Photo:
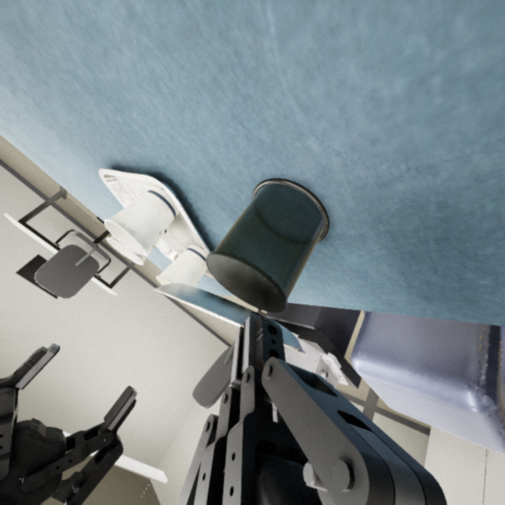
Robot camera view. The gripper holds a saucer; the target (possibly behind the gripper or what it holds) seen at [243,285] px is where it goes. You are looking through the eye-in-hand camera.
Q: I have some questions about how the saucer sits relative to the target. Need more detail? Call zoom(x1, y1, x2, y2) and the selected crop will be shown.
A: zoom(130, 210, 320, 400)
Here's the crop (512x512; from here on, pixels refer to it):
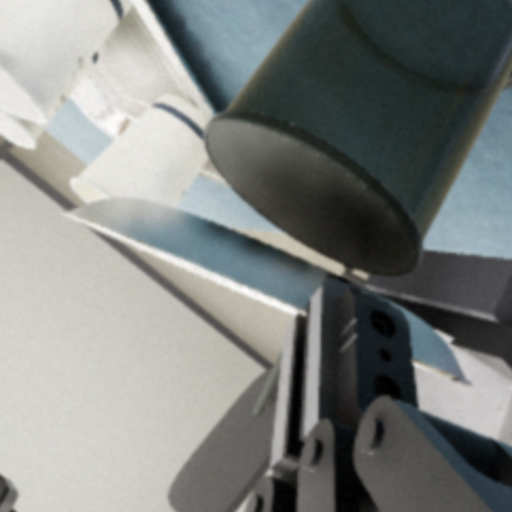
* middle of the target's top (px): [305, 204]
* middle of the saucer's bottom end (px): [280, 261]
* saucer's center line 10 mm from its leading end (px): [268, 290]
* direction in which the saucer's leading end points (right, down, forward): [0.38, -0.88, 0.29]
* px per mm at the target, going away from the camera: 1.0
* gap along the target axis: 18.8 mm
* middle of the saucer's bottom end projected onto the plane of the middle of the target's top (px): [309, 217]
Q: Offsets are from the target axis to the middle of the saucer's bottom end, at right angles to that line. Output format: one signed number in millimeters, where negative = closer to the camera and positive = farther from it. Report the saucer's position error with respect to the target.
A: 8.6
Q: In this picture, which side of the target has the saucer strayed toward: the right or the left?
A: It has strayed toward the right.
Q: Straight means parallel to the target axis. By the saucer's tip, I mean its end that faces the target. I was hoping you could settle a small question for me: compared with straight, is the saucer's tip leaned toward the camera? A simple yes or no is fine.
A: Yes
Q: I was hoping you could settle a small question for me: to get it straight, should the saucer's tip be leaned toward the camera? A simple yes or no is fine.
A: No
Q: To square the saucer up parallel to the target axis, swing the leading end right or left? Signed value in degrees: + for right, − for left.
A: 10
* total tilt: 14°
